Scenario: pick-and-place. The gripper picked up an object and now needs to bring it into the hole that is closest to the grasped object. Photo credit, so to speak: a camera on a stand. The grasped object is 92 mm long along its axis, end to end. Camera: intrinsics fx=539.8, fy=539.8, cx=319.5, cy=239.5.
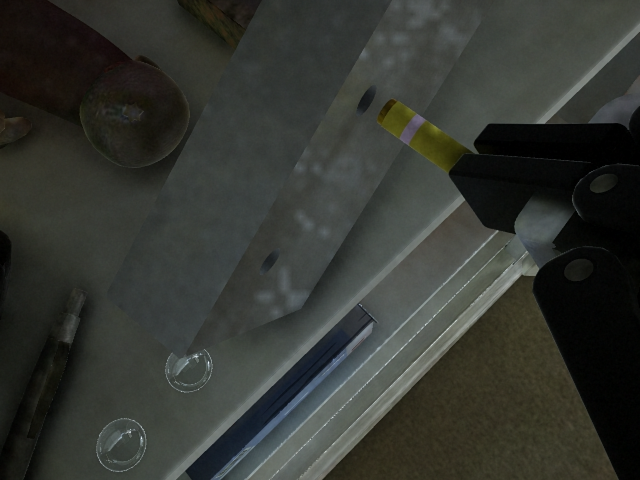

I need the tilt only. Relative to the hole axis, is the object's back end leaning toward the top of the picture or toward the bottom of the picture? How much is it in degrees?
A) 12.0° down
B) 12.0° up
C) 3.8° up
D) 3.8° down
D
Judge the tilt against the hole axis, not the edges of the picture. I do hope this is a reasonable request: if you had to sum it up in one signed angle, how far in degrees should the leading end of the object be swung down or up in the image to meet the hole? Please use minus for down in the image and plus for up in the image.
-3.8°
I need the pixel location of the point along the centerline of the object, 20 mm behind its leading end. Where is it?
(444, 152)
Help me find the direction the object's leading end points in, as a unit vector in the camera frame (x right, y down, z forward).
[-0.78, -0.60, 0.17]
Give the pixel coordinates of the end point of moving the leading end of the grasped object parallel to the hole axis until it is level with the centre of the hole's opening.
(367, 99)
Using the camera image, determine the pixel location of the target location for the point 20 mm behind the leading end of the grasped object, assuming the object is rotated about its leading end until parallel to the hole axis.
(447, 147)
